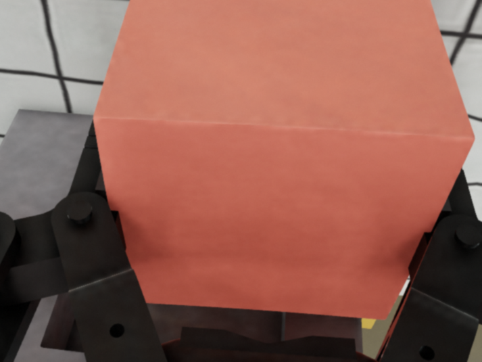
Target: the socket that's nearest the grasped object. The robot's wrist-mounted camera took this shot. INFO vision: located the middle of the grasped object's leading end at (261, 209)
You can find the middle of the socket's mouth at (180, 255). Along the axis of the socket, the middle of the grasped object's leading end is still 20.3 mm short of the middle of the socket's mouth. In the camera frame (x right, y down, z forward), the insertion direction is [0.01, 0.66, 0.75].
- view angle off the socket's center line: 32.6°
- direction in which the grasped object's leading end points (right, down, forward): [0.00, 0.67, 0.74]
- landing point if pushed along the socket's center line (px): (259, 245)
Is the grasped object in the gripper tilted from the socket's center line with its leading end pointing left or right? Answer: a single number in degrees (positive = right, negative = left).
-0.8
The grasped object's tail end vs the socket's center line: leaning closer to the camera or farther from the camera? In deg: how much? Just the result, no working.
1.0° farther
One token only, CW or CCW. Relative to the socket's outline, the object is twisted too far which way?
CCW
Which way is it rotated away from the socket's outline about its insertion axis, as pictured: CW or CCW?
CCW
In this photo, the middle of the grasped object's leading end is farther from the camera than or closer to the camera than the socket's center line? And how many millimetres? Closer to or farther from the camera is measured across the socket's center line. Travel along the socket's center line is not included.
2.9 mm farther
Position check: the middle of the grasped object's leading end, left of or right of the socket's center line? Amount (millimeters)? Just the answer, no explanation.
26.5 mm right
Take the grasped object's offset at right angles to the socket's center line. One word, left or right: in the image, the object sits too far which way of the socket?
right
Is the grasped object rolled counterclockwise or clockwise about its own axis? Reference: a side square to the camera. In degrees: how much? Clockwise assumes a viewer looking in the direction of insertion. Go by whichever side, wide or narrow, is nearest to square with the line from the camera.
2.3° counterclockwise
